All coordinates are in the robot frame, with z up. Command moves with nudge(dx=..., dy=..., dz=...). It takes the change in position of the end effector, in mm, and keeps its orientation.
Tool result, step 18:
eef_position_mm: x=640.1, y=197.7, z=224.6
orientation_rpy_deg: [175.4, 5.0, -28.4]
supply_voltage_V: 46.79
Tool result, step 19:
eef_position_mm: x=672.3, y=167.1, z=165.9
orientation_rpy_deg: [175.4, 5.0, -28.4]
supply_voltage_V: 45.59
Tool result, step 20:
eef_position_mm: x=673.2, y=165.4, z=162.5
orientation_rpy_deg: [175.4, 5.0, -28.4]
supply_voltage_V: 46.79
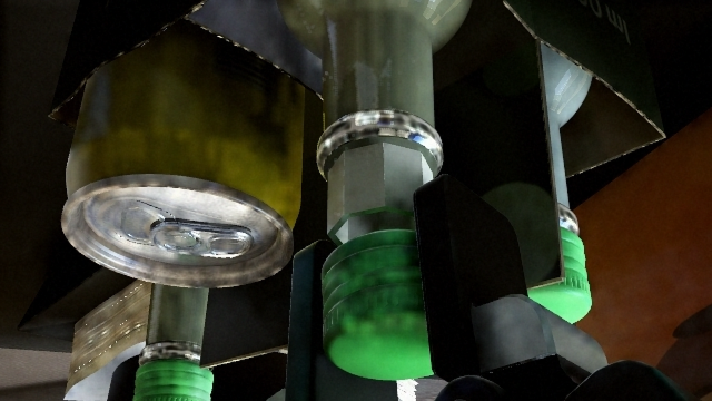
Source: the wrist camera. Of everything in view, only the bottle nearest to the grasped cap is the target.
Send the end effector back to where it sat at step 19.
nudge(dx=-0.9, dy=1.7, dz=3.4)
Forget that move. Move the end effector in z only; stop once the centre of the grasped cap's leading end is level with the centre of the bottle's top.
nudge(dx=0.0, dy=0.0, dz=-7.2)
